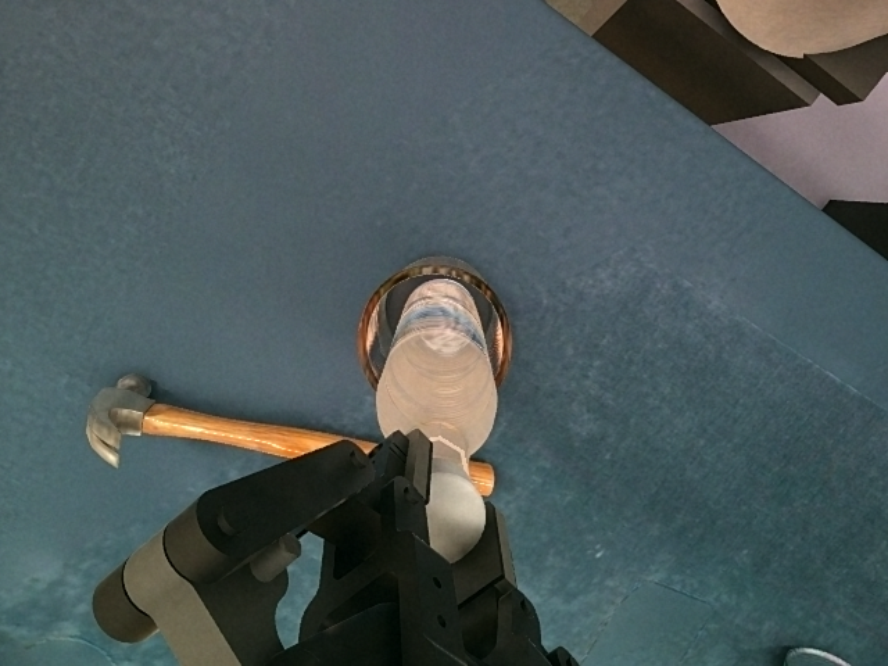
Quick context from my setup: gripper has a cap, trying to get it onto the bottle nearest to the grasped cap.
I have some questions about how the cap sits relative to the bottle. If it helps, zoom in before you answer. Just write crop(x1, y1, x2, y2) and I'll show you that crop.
crop(330, 400, 500, 570)
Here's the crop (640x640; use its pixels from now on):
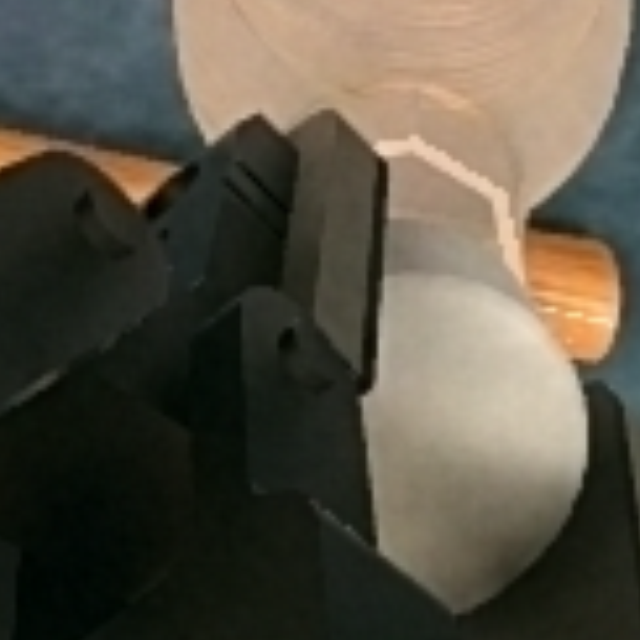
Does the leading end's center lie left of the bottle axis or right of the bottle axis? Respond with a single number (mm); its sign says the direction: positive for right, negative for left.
-0.2
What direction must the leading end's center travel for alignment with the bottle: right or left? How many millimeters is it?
0.2 mm right
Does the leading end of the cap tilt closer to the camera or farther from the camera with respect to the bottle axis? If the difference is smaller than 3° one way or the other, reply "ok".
Farther
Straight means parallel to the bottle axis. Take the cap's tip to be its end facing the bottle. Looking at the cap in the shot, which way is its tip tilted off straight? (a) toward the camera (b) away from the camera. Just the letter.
b
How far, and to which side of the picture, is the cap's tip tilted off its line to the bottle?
11° to the left
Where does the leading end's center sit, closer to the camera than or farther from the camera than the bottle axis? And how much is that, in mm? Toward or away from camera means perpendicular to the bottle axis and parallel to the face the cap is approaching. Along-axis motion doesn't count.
6.6 mm farther
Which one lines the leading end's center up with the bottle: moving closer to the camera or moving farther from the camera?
Closer
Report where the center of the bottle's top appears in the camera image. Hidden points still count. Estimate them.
(389, 261)
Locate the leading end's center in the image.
(379, 385)
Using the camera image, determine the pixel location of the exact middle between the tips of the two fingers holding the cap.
(405, 369)
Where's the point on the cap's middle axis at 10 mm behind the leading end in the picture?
(399, 435)
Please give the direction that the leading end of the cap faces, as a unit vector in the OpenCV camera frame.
[-0.19, -0.13, 0.97]
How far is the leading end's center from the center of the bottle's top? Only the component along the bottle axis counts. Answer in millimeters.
10.1 mm
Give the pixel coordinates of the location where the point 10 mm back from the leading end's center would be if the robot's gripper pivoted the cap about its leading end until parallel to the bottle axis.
(375, 451)
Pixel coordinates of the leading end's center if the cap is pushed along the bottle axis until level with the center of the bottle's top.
(383, 326)
